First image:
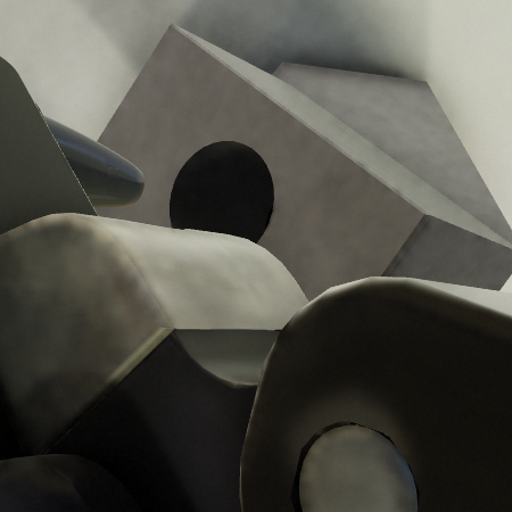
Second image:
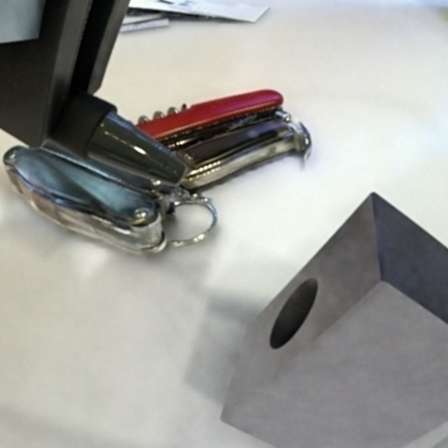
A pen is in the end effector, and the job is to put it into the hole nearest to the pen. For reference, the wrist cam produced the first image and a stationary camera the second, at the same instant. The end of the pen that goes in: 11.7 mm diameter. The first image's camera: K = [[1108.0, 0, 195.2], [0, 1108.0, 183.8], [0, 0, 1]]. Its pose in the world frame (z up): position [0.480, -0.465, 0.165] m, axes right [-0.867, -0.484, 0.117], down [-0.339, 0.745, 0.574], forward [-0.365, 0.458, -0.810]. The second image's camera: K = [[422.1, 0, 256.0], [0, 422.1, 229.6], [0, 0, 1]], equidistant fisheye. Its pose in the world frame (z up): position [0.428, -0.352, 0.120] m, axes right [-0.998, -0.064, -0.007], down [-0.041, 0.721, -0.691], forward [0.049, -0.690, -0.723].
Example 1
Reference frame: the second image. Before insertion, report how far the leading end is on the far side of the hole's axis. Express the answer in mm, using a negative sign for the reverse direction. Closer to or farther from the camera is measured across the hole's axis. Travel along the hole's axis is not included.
-4

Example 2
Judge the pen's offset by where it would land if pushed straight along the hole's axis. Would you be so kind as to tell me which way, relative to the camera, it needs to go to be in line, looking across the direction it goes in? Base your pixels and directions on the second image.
Away from the camera

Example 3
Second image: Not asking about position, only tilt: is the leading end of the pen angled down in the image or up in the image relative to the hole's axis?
up

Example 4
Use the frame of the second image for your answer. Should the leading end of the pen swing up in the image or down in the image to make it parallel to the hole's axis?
down
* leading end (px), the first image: (131, 186)
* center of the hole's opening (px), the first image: (220, 201)
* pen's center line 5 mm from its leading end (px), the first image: (97, 177)
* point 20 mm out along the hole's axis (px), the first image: (126, 172)
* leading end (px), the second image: (182, 177)
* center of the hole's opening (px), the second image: (292, 313)
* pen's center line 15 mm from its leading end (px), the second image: (111, 138)
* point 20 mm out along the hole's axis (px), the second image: (207, 260)
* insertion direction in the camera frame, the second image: [0.83, 0.54, 0.14]
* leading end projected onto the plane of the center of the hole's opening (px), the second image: (327, 271)
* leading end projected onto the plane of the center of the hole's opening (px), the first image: (287, 233)
